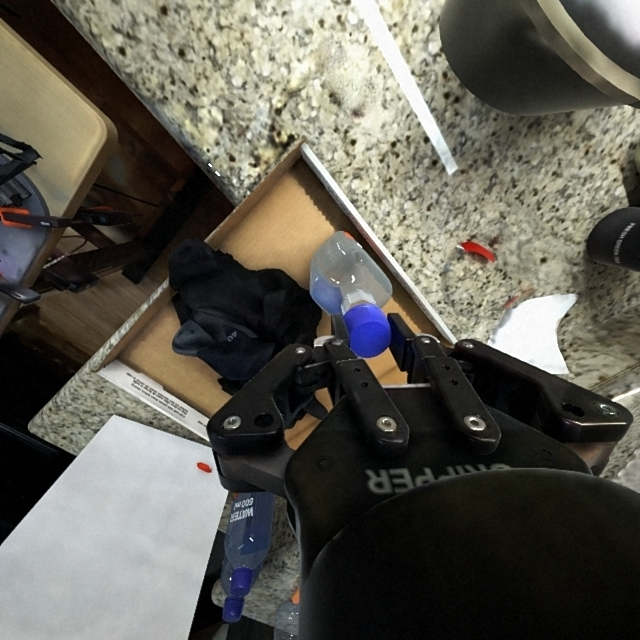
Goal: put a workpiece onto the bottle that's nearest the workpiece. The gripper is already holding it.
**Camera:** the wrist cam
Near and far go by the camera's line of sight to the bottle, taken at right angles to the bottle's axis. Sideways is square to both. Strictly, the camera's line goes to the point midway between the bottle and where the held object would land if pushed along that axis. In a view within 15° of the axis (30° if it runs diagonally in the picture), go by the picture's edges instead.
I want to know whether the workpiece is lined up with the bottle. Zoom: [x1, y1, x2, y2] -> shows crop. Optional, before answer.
[310, 270, 410, 370]
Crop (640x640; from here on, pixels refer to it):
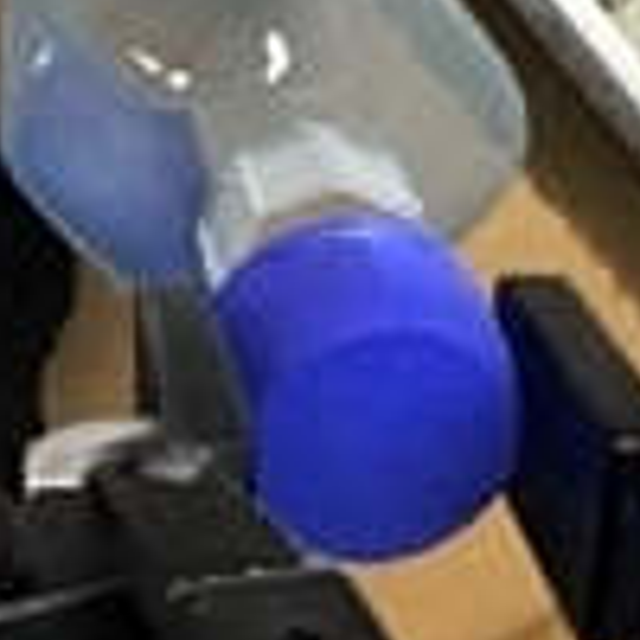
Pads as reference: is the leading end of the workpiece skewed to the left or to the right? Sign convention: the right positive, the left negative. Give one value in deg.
-1
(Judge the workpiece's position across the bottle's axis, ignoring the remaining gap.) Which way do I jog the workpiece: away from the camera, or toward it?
toward
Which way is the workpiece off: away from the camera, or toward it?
away
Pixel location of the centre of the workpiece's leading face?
[339, 352]
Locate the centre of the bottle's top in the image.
[329, 285]
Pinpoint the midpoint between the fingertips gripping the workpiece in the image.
[345, 367]
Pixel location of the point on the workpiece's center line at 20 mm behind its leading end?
[380, 441]
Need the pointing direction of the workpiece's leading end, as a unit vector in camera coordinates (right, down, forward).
[-0.04, -0.40, 0.91]
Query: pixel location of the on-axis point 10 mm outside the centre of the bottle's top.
[346, 324]
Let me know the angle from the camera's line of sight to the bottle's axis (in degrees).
26°
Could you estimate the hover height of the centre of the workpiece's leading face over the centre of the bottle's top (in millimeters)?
10.6 mm
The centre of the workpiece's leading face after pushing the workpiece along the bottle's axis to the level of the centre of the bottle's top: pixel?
[322, 310]
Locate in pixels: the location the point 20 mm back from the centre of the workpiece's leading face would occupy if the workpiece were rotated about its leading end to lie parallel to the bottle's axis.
[377, 446]
